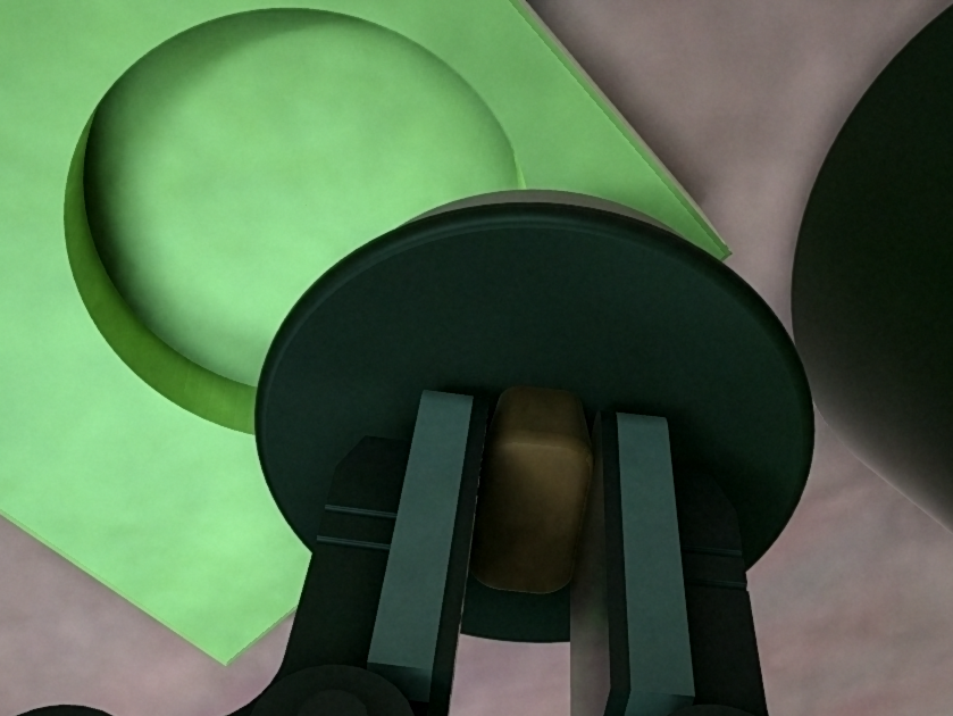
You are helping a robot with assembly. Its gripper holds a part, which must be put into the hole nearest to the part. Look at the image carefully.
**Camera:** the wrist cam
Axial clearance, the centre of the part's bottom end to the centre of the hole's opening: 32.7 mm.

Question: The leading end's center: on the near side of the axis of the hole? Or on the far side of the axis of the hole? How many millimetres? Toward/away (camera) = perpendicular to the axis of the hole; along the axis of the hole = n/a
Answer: far side, 7.0 mm
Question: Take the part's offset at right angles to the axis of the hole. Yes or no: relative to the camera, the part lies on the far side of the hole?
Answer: Yes
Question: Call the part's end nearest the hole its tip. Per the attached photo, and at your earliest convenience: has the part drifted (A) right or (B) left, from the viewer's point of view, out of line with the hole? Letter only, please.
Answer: A
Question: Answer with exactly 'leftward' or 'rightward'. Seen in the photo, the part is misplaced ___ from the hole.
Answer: rightward
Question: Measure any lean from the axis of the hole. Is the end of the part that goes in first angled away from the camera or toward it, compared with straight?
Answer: toward
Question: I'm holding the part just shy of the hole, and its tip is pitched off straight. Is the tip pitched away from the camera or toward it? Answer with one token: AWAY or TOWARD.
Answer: TOWARD
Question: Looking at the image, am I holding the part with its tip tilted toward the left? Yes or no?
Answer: No
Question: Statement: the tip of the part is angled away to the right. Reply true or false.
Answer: true
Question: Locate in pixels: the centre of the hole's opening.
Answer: x=304, y=245
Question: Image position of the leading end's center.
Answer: x=535, y=384
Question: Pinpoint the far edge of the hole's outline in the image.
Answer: x=336, y=439
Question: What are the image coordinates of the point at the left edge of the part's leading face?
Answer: x=318, y=386
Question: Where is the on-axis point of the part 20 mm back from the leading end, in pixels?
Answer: x=530, y=499
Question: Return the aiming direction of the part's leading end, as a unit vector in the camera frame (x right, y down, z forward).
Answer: [0.04, -0.63, 0.77]
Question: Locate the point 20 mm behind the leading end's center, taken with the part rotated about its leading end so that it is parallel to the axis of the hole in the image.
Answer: x=562, y=477
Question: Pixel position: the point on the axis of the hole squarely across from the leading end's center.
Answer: x=297, y=357
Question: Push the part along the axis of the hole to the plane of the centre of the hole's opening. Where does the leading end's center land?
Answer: x=503, y=271
